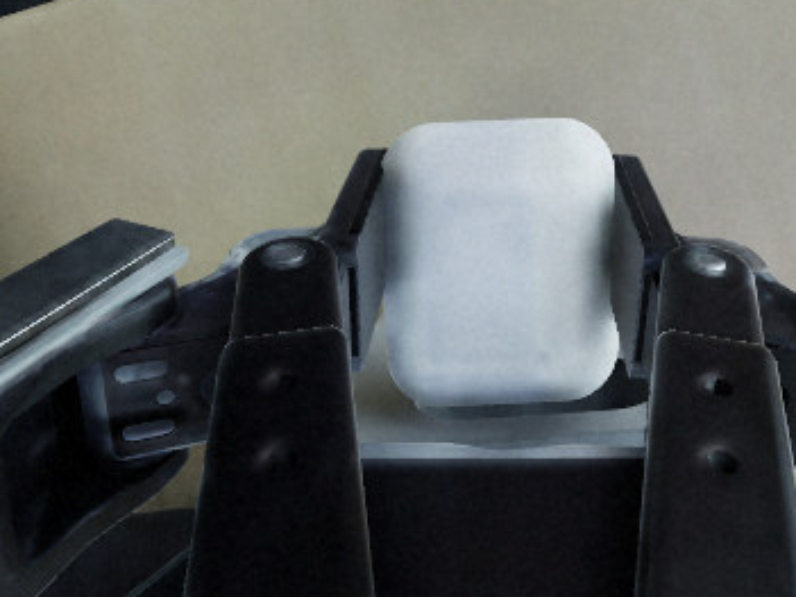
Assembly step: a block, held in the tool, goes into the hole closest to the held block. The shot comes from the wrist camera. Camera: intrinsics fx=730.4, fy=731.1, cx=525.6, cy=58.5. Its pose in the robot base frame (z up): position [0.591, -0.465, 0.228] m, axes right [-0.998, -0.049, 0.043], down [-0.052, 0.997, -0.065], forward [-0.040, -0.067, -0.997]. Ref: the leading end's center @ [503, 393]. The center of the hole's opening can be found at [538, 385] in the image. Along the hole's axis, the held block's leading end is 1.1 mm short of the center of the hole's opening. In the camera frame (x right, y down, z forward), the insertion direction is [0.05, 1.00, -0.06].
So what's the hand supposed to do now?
Swing the block's back end 9° further from the camera, pivoting on its leading end. Shift the block 6.6 mm to the right and 5.5 mm further from the camera. Then guide it straight in.

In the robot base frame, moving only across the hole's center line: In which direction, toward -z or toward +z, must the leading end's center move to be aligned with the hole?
-z

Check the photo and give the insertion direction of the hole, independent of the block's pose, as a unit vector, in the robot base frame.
[-0.10, 0.99, 0.00]

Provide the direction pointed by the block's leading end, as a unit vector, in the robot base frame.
[-0.09, 0.98, -0.16]

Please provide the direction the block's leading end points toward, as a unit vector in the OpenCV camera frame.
[0.03, 1.00, 0.09]
